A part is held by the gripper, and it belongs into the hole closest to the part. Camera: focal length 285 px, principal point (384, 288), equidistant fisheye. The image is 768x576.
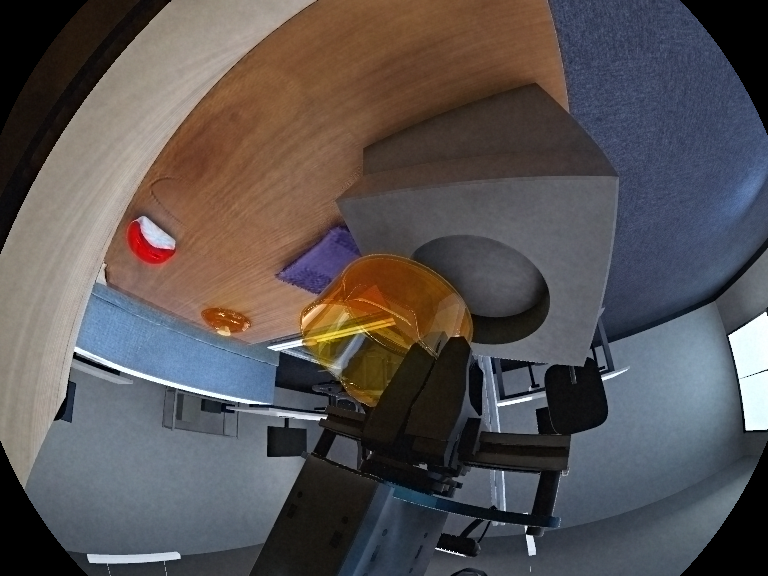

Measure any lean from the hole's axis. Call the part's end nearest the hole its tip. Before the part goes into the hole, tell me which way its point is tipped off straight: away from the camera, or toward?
Away

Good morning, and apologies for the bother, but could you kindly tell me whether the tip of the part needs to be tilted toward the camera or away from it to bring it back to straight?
Toward

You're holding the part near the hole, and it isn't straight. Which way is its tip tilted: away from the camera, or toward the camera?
away

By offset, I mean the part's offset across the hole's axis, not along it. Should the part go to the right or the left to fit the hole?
It should go to the right.

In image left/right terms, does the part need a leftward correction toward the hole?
No

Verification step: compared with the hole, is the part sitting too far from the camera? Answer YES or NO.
YES

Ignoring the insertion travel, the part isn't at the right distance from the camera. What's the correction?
Bring it closer to the camera.

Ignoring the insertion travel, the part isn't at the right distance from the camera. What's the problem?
It's too far from the camera.

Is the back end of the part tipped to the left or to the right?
left

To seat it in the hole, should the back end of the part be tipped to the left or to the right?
right
